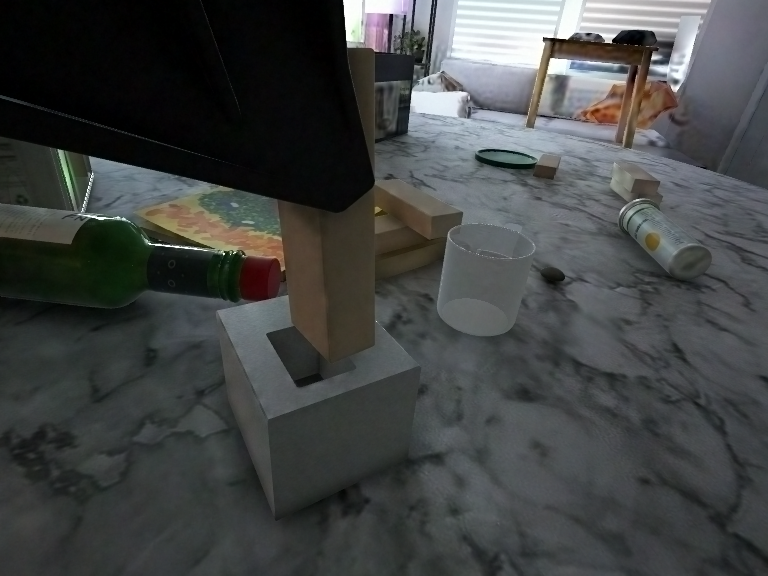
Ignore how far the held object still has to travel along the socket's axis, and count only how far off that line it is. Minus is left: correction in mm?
-6.9 mm

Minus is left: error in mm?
6.9 mm

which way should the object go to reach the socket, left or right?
left

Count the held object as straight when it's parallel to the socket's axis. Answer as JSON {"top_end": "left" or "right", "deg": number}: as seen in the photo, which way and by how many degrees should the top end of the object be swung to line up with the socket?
{"top_end": "right", "deg": 4}

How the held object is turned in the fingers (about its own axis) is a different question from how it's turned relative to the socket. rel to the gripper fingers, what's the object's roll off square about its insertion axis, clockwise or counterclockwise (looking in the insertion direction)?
clockwise

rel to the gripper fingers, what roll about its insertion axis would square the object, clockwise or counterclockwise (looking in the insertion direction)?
counterclockwise

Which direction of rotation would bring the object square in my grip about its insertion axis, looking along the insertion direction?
Counterclockwise

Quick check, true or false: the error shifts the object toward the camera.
True

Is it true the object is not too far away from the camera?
Yes

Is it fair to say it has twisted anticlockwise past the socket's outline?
Yes

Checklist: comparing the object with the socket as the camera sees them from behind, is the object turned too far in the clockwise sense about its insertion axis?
No

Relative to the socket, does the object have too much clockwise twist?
No.
